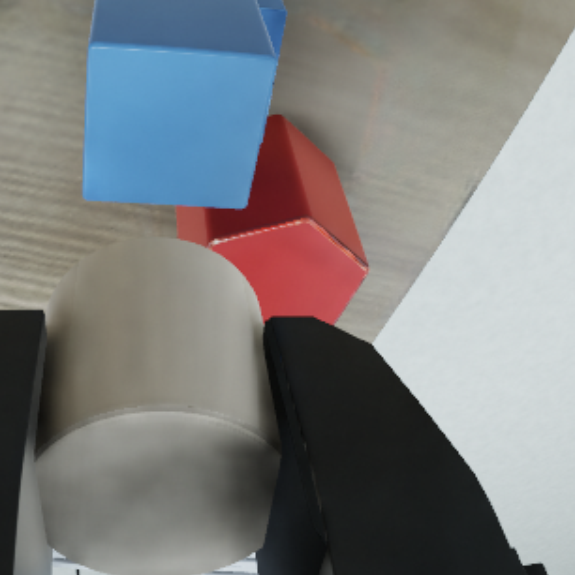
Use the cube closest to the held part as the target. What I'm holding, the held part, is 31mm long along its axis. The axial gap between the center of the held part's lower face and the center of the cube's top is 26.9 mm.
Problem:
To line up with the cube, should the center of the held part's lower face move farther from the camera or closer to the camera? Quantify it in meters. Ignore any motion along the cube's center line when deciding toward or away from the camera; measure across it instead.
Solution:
closer, 0.013 m
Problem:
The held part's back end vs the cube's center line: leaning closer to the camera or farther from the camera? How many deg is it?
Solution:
closer, 11 deg
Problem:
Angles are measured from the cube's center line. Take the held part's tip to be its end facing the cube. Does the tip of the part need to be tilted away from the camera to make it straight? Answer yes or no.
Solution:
no
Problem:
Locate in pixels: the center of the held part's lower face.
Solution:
(153,327)
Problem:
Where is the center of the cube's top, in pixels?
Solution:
(174,133)
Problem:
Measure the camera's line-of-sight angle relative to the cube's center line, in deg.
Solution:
33 deg
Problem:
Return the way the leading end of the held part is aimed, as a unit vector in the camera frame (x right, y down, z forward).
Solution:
[-0.06, -0.57, 0.82]
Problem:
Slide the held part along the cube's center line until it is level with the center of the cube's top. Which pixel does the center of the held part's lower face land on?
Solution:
(150,202)
